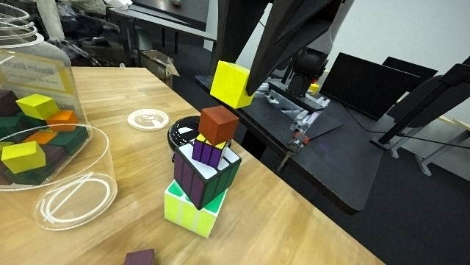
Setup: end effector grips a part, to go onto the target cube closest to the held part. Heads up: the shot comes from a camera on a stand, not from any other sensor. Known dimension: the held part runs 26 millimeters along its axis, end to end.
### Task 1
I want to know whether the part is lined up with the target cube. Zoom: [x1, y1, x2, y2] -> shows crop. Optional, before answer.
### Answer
[170, 40, 280, 150]
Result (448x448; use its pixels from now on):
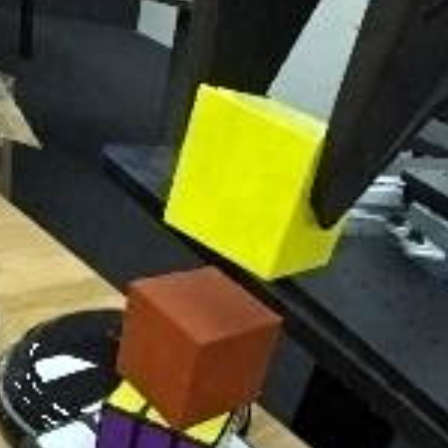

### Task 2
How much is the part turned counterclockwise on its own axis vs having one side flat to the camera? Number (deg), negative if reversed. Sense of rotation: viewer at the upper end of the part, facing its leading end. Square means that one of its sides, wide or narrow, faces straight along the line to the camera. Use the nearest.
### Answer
-28

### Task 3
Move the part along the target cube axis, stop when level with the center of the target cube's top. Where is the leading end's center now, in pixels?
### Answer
(227,317)

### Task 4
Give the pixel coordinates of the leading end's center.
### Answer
(248,244)

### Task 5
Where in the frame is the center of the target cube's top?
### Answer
(208,300)

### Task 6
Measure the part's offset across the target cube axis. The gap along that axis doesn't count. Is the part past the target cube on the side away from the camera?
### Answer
No

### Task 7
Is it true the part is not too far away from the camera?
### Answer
Yes

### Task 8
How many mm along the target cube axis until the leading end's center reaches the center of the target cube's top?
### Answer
17.9 mm

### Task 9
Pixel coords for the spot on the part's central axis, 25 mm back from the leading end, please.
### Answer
(292,120)

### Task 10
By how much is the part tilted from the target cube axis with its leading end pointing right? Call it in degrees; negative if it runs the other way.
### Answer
-4

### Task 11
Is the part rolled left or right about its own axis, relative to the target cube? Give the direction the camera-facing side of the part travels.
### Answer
Right

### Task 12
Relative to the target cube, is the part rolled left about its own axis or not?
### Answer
No

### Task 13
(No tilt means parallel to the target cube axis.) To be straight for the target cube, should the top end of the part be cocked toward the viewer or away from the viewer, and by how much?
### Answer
Toward the viewer, 6°
